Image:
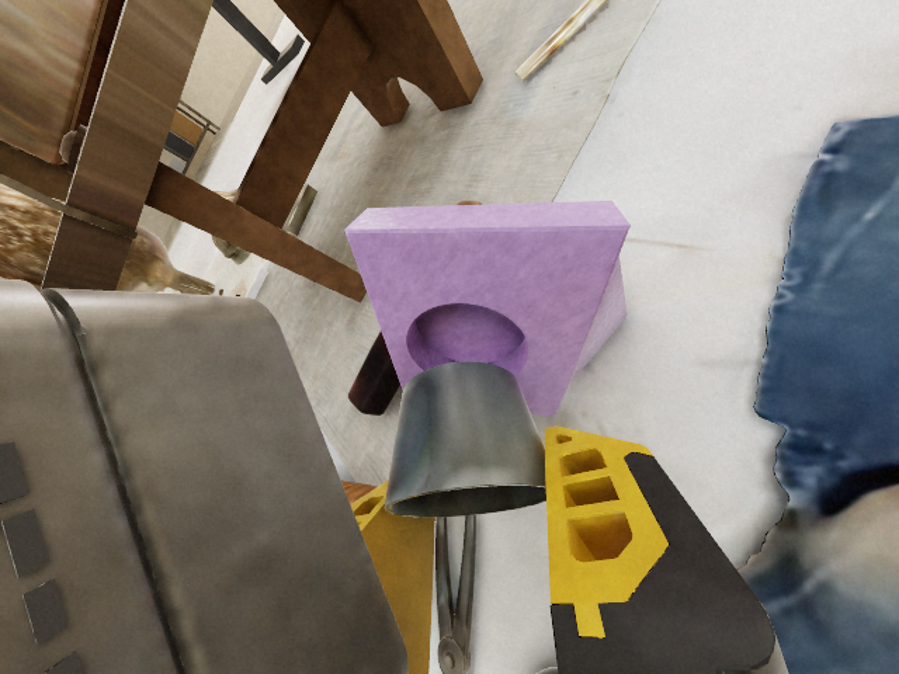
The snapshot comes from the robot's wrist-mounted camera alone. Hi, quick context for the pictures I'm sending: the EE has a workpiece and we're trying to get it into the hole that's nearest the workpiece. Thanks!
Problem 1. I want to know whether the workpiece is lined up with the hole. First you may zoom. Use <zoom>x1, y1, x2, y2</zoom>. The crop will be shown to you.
<zoom>300, 240, 670, 610</zoom>
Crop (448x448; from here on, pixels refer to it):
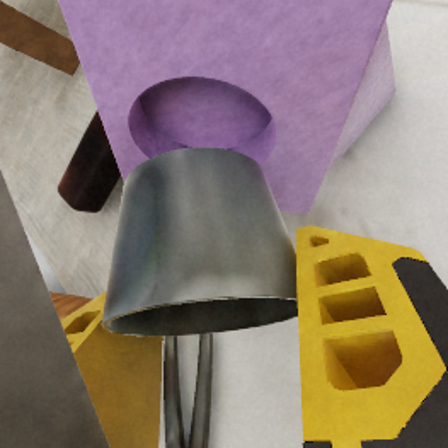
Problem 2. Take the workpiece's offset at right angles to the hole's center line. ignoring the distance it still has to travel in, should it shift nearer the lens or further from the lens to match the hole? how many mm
nearer the lens, 7.4 mm
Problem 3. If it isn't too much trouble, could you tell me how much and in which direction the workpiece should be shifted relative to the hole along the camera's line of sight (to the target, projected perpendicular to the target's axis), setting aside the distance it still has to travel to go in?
7.4 mm toward the camera
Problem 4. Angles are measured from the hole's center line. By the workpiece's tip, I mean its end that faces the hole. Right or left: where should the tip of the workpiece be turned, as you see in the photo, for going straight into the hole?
right
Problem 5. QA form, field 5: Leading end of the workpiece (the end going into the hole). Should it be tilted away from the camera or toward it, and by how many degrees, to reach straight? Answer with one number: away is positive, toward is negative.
3.8°
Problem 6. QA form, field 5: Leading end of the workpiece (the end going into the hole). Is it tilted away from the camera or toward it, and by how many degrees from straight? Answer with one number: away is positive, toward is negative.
-3.8°
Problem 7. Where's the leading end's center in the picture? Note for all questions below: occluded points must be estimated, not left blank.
[193, 183]
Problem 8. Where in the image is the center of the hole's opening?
[199, 135]
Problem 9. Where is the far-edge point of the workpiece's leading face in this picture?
[187, 212]
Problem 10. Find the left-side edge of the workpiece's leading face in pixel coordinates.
[124, 186]
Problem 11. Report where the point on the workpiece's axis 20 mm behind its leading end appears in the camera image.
[199, 237]
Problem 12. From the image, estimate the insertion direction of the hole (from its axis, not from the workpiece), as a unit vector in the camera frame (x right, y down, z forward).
[0.17, -0.70, 0.69]
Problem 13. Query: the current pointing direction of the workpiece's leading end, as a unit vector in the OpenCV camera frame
[-0.07, -0.76, 0.64]
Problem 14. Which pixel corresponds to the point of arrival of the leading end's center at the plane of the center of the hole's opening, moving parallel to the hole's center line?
[199, 147]
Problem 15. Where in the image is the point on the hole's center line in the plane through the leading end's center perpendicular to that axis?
[193, 172]
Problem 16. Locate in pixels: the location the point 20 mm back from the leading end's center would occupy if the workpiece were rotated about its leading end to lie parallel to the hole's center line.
[185, 235]
